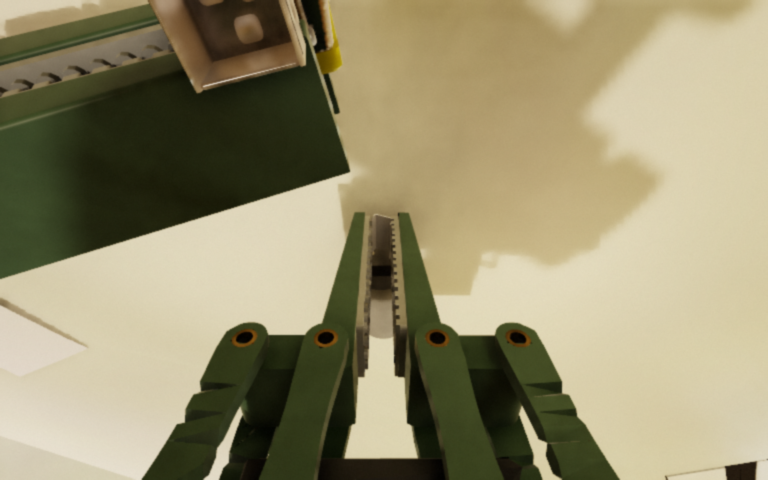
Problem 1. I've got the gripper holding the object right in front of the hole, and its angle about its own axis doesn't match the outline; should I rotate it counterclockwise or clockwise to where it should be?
Rotate it 23° counterclockwise.

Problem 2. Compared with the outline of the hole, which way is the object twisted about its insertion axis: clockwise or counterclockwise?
It's twisted clockwise.

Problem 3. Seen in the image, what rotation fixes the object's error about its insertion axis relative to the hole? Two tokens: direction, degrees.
anticlockwise 23

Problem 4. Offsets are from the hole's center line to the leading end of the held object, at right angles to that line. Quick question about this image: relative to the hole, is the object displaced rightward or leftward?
It's displaced rightward.

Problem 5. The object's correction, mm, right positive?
-1 mm

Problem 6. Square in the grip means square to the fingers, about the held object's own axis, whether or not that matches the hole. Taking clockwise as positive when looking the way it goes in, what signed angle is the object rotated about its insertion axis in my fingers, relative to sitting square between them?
23°

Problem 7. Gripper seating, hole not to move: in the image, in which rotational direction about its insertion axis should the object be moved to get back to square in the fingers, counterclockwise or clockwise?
Counterclockwise

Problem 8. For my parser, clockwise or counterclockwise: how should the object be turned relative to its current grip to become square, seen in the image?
counterclockwise

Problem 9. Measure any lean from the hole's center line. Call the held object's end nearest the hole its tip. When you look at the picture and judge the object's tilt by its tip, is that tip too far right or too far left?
The tip is too far left.

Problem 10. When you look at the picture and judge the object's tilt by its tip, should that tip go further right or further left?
The tip should go further right.

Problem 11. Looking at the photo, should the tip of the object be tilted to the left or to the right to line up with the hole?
To the right.

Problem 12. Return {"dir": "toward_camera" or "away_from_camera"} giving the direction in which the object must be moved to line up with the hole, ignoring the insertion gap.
{"dir": "toward_camera"}
